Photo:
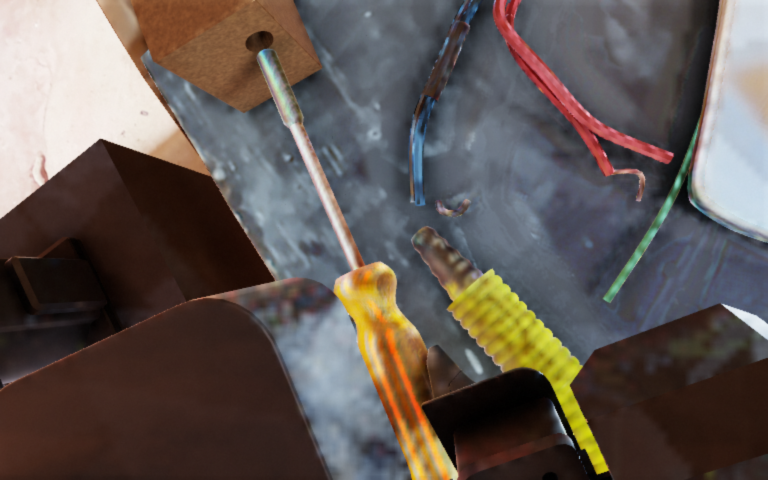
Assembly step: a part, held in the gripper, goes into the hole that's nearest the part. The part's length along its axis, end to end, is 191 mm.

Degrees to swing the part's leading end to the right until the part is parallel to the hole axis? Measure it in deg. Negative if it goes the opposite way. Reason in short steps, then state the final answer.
Leading end at [266, 54]
50 mm back along its center line: [310, 160]
If it were straight, that would be at [309, 160]
The difference has a component of 0.3 px to the right
At about 2.5 px/mm, that's 0.3 / 2.5 = 0.1 mm
Its rear end leans asin(0.1 / 50) = 0° that way
=> 0
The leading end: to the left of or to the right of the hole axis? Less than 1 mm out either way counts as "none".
none
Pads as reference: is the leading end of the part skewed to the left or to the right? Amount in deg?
left, 1°
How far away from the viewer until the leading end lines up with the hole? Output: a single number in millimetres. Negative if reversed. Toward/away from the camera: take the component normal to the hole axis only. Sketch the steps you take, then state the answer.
Leading end at [266, 54], hole at [259, 41]
Gap along the axis ≈ 1.9 mm
Pushed straight in, it lands at [264, 50]
Its miss has a component of 10.1 px away from the viewer
Scale that way ≈ 1.47 px/mm
Offset = 10.1 / 1.47 = 6.9 mm
=> -6.9
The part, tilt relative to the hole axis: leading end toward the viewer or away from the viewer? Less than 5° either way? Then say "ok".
ok
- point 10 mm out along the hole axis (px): [268, 62]
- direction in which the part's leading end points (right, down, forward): [-0.39, -0.91, 0.15]
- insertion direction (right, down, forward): [-0.39, -0.91, 0.17]
